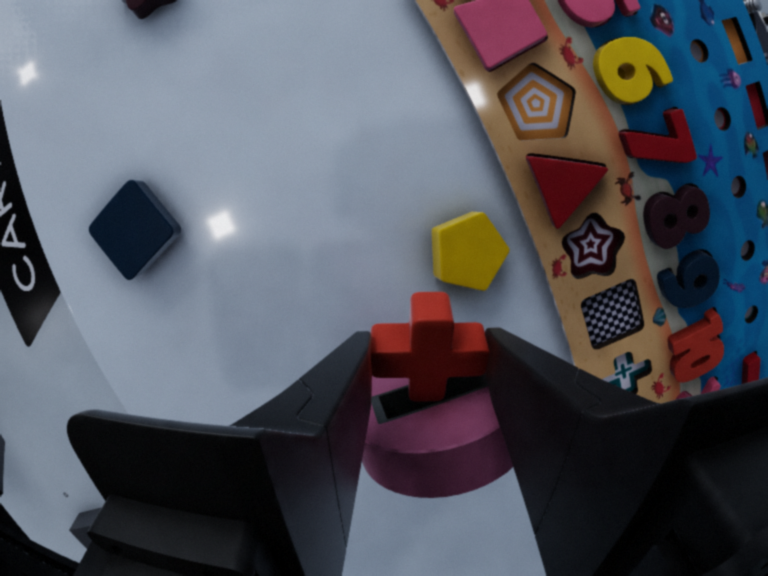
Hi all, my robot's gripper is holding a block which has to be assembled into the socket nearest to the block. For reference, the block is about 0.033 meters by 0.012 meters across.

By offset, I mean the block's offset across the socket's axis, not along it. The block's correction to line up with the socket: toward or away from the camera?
Away
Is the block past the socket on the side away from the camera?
No
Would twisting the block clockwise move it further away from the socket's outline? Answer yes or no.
Yes
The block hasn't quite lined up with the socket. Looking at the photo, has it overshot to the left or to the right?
It has overshot to the left.
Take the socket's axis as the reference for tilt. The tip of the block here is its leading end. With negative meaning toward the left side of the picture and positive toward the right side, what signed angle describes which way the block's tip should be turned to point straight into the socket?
+12°
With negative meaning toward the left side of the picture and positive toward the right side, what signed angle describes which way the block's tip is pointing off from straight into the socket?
-12°
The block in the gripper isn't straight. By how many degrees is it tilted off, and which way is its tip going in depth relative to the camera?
21°, tip away from the camera
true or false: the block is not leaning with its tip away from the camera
false
